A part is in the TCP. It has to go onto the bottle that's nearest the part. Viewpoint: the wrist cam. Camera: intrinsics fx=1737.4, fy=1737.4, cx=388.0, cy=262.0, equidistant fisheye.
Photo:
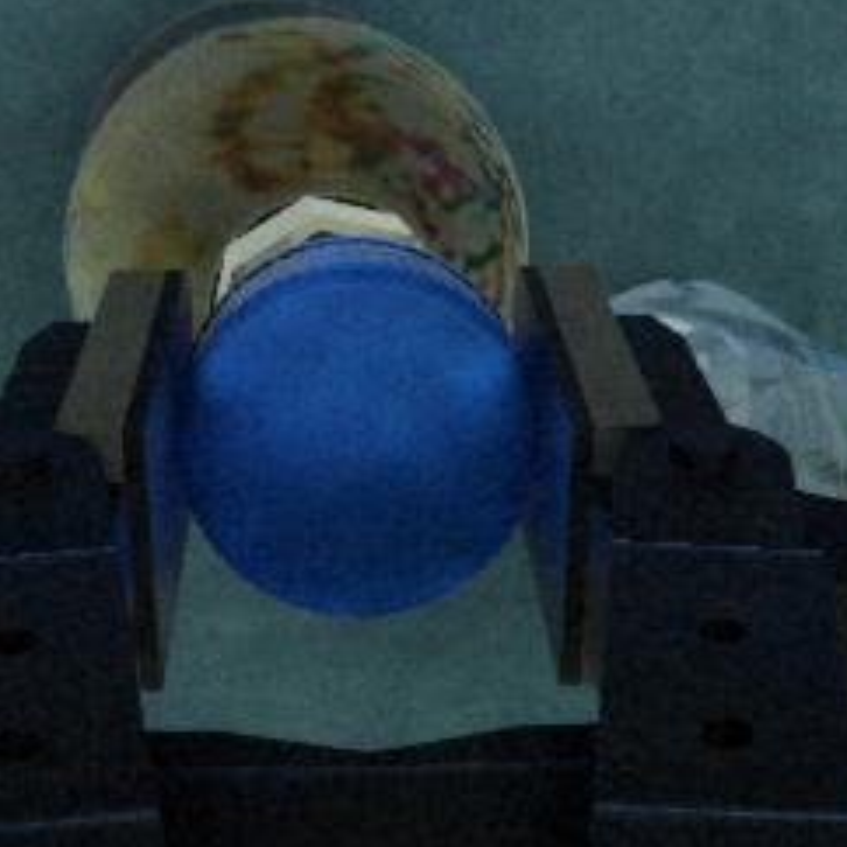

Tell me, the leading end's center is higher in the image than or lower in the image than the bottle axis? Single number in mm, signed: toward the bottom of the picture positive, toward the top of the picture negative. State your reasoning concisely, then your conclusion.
Leading end at (353, 404), bottle at (339, 342)
Gap along the axis ≈ 13.3 mm
Pushed straight on, it lands at (339, 371)
Its miss has a component of 28.6 px toward the bottom of the picture
Scale that way ≈ 10.03 px/mm
Offset = 28.6 / 10.03 = 2.9 mm
Answer: 2.9

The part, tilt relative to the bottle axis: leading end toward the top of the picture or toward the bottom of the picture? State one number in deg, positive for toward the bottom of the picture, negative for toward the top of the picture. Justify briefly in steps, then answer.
Leading end at (353, 404)
10 mm back along its center line: (356, 427)
If it were straight, that would be at (366, 432)
The difference has a component of 5.5 px toward the top of the picture
At about 11.44 px/mm, that's 5.5 / 11.44 = 0.5 mm
Its rear end leans asin(0.5 / 10) = 3° that way, so its leading end points toward the bottom of the picture
Answer: 3

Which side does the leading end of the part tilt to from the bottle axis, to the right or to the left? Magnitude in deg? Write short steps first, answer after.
Leading end at (353, 404)
10 mm back along its center line: (356, 427)
If it were straight, that would be at (366, 432)
The difference has a component of 9.7 px to the left
At about 11.79 px/mm, that's 9.7 / 11.79 = 0.8 mm
Its rear end leans asin(0.8 / 10) = 5° that way, so its leading end points to the right
Answer: Right, 5°
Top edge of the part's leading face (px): (352, 234)
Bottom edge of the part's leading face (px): (354, 567)
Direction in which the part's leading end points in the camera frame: [-0.04, -0.12, 0.99]
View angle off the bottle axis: 13°
